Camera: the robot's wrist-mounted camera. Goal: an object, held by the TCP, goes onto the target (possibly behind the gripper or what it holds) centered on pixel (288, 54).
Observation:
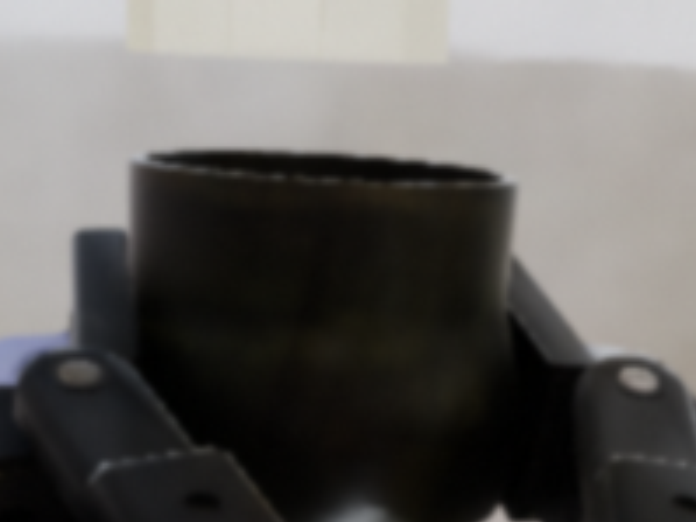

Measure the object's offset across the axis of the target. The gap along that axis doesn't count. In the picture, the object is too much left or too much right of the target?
Too much right
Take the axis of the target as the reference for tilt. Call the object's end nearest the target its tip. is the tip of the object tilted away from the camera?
yes
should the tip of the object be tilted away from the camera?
no
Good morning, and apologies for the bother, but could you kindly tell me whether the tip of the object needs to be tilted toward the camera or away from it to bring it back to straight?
Toward
